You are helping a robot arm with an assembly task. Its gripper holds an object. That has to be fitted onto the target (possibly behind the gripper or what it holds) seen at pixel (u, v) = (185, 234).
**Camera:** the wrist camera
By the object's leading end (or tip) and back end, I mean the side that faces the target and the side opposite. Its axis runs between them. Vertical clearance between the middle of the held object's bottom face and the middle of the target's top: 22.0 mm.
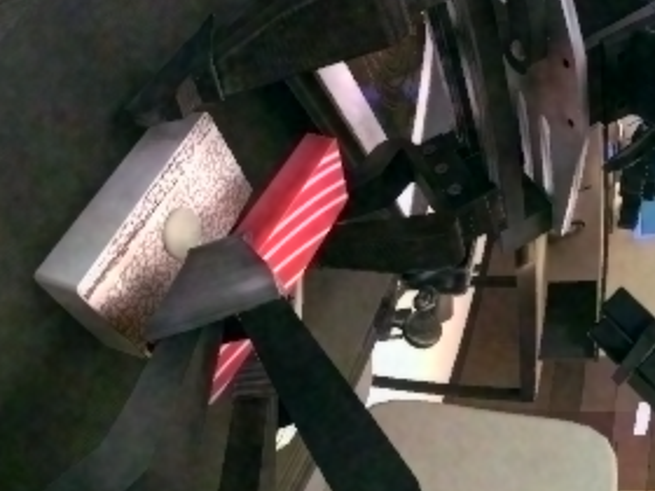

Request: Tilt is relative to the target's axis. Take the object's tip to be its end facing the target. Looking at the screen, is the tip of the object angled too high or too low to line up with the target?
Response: Too high
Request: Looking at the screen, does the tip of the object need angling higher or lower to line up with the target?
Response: Lower
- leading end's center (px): [249, 256]
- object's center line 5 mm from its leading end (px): [265, 262]
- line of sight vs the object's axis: 60°
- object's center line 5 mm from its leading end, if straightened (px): [265, 258]
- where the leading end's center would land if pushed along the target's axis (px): [186, 249]
